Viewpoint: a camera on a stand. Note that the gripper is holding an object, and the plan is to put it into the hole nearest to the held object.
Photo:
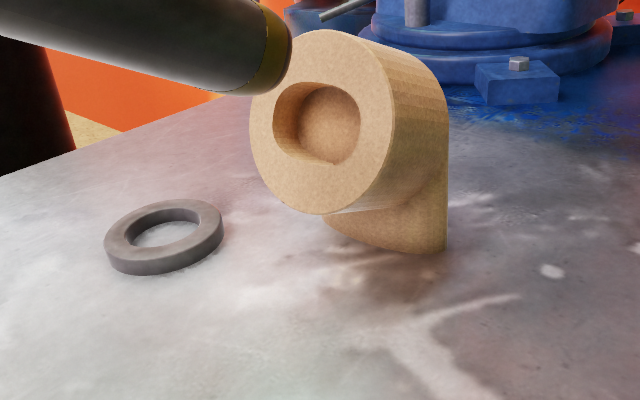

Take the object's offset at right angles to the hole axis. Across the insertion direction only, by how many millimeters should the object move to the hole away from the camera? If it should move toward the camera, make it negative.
+2.6 mm
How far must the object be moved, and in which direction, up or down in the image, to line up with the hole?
14.8 mm down
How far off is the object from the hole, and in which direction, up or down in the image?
14.8 mm up
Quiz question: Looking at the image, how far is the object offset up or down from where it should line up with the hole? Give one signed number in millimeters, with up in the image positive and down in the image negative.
+14.8 mm
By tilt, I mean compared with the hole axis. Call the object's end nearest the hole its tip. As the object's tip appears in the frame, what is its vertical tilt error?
Tip tilted down
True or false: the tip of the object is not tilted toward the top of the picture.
True
